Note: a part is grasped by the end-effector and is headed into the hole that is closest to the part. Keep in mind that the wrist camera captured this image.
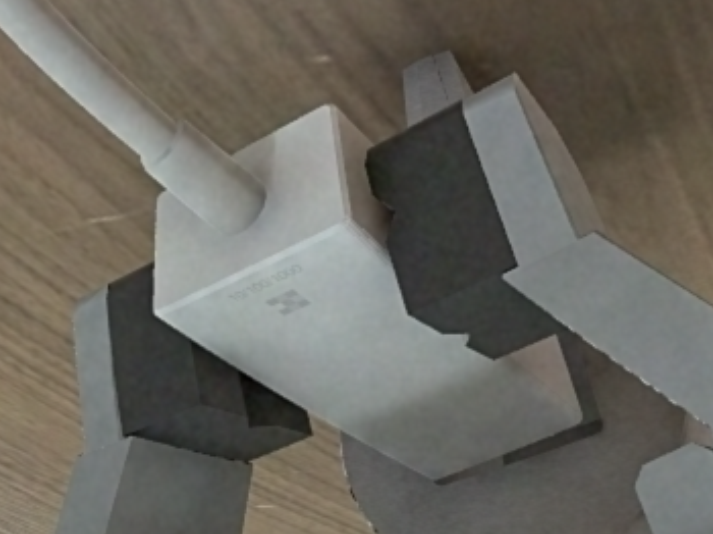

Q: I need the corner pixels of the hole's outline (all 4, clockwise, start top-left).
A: [413, 372], [569, 316], [605, 430], [434, 487]

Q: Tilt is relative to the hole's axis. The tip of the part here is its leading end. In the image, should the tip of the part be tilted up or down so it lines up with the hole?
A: down

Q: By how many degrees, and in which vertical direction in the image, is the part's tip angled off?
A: 2° up

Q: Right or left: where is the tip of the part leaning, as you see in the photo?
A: right

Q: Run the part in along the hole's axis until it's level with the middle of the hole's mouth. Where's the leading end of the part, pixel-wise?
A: [499, 406]

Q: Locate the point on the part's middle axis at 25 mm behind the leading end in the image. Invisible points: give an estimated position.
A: [387, 322]

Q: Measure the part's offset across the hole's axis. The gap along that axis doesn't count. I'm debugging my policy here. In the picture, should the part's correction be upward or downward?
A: Upward

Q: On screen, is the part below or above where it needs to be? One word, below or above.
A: below

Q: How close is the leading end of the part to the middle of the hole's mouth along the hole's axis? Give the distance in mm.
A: 2.4 mm

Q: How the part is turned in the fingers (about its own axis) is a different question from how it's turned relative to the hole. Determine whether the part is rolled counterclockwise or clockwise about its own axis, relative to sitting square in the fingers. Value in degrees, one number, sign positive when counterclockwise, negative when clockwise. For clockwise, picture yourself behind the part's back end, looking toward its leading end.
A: -1

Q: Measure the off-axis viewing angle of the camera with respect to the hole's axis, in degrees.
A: 30

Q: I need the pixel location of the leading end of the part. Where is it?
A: [493, 399]

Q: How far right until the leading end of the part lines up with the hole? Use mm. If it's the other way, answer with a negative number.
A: 0.5

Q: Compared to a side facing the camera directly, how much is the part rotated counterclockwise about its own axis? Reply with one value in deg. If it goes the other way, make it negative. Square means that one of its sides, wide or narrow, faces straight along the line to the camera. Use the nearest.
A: -35

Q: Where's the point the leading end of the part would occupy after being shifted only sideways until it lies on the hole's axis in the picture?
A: [497, 394]

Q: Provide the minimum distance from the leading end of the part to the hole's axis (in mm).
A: 0.8
